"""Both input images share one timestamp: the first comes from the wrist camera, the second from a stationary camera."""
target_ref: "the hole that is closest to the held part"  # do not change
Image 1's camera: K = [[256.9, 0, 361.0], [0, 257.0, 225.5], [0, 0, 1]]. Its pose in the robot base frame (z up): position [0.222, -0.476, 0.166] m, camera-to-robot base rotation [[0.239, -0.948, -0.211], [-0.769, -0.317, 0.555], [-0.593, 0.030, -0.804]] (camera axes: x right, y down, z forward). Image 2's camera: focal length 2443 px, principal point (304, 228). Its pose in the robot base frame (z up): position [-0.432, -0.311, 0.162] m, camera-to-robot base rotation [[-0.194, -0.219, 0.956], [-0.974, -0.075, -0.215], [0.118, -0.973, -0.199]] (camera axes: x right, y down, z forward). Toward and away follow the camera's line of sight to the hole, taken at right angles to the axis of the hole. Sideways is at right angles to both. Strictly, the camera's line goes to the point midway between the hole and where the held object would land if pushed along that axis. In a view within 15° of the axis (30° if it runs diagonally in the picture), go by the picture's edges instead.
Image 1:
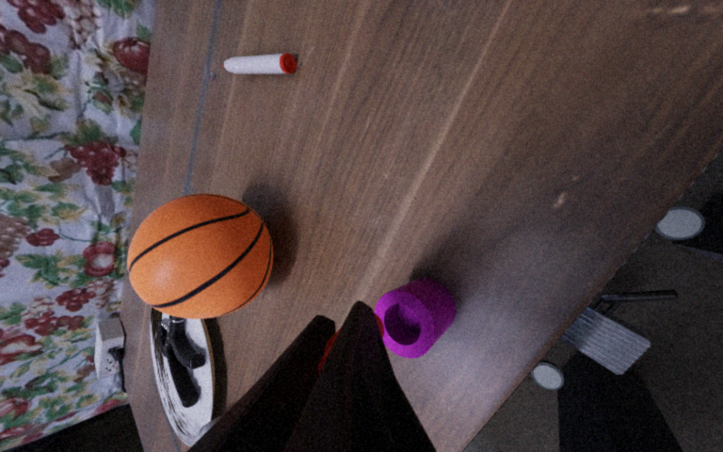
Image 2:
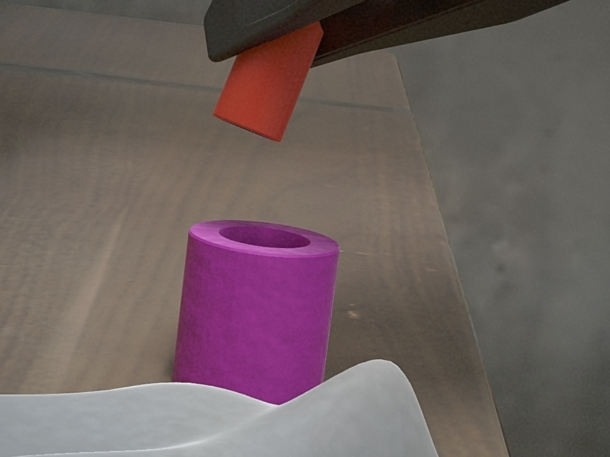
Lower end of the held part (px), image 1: (366, 328)
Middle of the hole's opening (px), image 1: (401, 324)
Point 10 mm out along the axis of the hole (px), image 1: (392, 330)
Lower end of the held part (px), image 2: (246, 129)
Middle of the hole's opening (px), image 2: (264, 237)
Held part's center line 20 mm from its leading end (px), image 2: (276, 53)
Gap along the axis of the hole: 26 mm
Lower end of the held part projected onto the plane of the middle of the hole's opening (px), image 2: (234, 231)
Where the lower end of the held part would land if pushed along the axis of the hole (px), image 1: (392, 312)

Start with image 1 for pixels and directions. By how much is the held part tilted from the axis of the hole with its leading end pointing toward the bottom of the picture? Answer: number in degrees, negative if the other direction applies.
-11

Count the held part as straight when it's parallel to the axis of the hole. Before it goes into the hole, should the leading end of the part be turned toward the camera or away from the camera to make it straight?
toward
